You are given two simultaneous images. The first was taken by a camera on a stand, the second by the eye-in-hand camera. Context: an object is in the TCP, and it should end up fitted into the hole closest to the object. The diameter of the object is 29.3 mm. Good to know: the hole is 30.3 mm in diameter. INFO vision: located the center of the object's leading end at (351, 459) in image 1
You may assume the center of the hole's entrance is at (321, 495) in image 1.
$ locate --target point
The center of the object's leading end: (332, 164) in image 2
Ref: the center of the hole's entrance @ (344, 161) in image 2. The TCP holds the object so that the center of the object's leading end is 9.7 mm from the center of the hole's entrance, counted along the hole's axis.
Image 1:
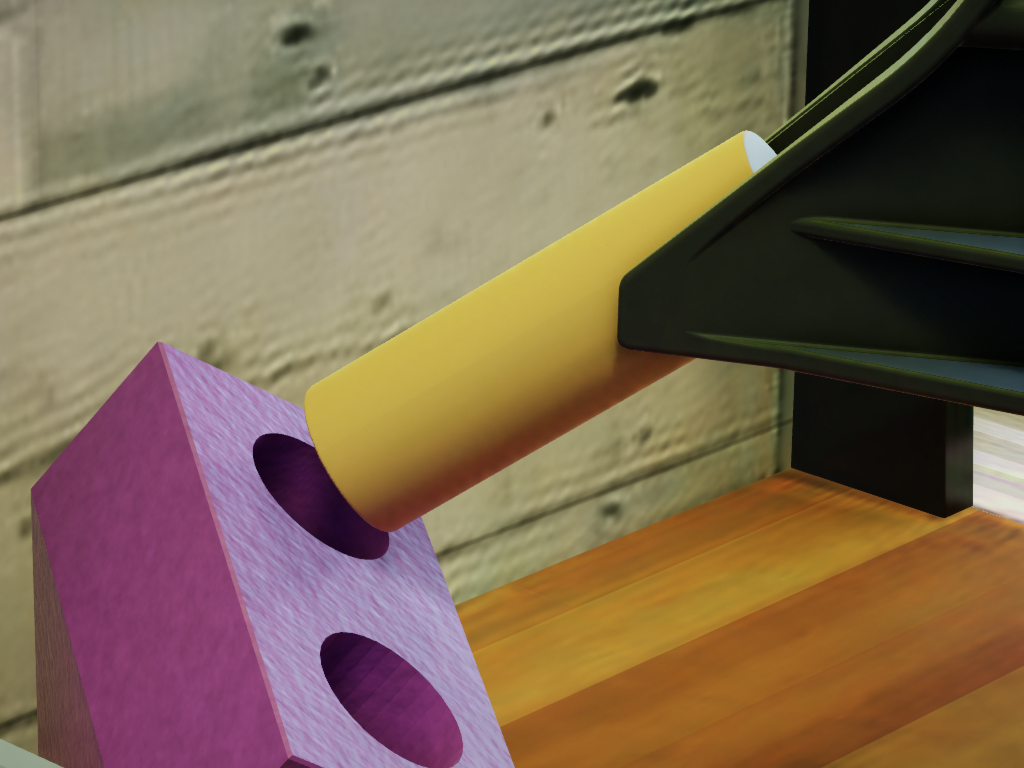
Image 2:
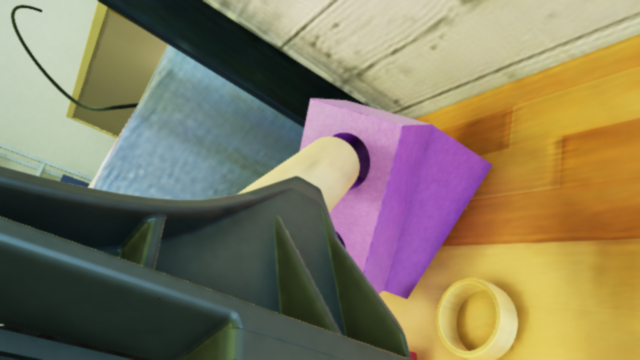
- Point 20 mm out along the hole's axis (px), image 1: (391, 418)
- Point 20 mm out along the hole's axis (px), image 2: (323, 165)
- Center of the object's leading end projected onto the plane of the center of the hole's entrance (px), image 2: (341, 162)
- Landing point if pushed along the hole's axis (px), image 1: (317, 497)
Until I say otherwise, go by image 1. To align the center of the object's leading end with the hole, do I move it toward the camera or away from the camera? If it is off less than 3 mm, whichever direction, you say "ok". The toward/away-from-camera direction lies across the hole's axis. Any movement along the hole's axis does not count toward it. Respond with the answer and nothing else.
ok
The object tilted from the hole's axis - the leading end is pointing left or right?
Left
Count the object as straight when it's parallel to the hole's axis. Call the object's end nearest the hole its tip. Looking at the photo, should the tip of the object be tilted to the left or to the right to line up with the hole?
To the right.
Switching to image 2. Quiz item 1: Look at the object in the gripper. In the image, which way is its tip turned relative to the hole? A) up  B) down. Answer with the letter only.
A
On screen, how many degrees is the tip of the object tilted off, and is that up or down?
13°, up
